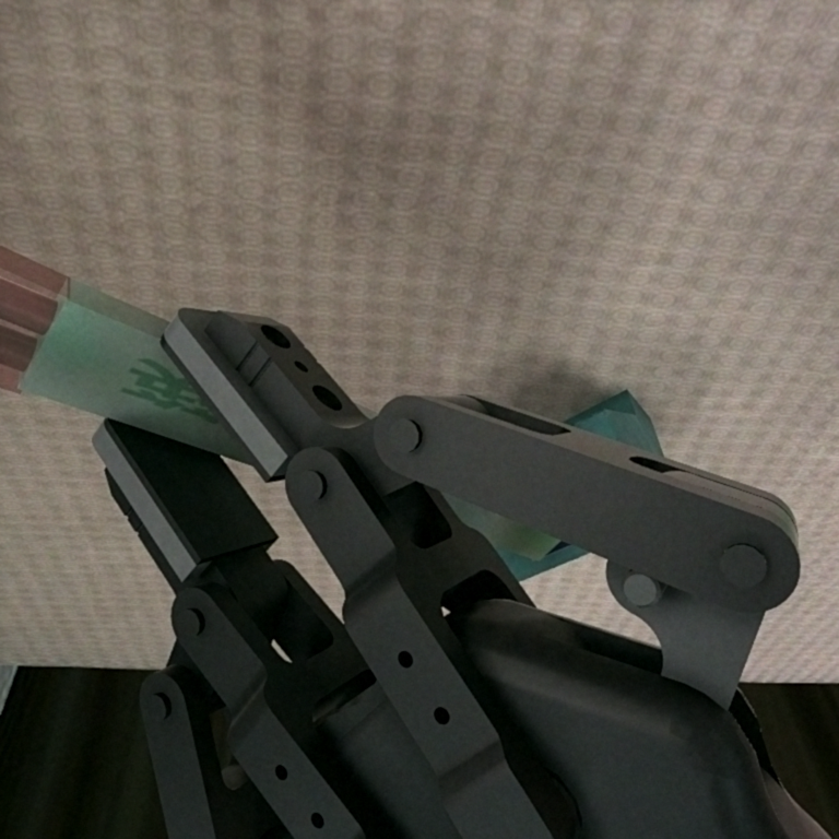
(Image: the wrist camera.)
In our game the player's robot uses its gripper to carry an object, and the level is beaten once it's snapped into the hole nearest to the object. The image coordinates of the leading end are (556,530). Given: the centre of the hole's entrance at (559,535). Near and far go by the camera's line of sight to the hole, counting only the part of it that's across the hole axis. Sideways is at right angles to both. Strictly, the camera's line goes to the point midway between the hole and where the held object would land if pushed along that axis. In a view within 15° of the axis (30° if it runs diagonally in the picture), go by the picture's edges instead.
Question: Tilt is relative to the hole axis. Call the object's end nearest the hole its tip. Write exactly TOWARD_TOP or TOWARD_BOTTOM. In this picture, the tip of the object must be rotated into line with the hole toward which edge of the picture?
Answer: TOWARD_TOP

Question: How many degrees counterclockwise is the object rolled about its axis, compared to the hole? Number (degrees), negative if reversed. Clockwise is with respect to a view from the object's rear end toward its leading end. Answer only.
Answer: 18

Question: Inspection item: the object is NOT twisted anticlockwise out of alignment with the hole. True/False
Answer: False

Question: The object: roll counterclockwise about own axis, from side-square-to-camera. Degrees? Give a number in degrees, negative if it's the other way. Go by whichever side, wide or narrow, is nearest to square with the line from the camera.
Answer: -32

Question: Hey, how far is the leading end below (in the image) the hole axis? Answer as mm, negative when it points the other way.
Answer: -1.7

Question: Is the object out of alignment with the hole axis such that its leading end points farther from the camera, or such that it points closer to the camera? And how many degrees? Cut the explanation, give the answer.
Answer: closer, 11°

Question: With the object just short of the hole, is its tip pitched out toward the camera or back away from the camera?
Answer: Out toward the camera

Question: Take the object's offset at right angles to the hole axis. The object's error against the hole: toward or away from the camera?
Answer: Toward
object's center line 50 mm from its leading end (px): (449,489)
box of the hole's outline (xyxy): [524, 509, 595, 560]
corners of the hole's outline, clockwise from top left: (524,535), (584,509), (595,534), (534,560)
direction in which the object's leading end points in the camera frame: [0.71, 0.32, 0.63]
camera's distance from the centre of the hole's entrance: 23.4 cm
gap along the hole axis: 2.7 mm
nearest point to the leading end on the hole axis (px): (556,536)
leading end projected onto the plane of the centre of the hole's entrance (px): (559,529)
